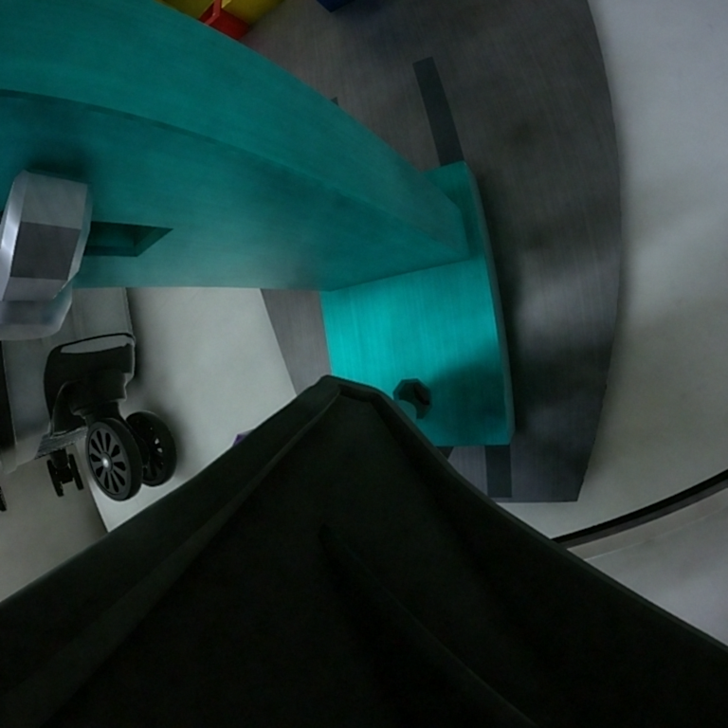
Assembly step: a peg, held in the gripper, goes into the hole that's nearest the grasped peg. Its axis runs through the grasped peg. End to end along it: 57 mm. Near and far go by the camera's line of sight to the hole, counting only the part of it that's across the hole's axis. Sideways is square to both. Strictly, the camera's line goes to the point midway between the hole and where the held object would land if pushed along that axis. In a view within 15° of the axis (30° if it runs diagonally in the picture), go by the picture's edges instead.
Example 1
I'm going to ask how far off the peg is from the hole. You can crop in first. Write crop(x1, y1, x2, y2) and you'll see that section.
crop(350, 360, 450, 460)
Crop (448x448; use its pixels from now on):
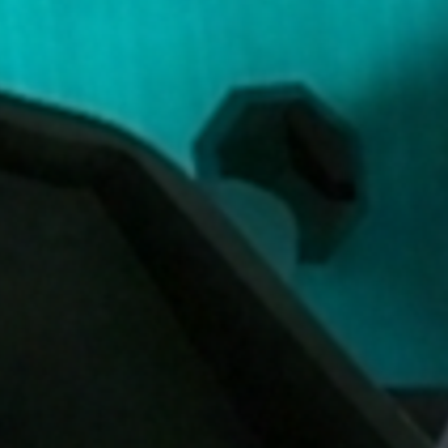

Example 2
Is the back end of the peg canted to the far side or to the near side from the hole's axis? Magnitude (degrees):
Near side, 1°

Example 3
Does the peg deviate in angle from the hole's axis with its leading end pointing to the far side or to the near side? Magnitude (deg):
Far side, 1°

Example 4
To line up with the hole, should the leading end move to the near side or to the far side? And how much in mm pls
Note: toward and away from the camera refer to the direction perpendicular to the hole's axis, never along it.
Near side, 3 mm

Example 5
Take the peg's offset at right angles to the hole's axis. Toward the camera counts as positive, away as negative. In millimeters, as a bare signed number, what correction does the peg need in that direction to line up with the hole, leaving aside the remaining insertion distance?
3

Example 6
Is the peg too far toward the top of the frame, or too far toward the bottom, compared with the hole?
Too far toward the bottom

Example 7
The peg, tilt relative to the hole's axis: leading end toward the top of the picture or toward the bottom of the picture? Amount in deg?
Down, 1°
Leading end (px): (260, 230)
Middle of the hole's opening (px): (277, 176)
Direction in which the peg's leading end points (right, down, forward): [0.49, -0.11, 0.86]
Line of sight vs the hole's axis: 26°
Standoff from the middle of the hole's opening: 1 mm
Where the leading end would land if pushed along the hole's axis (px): (264, 227)
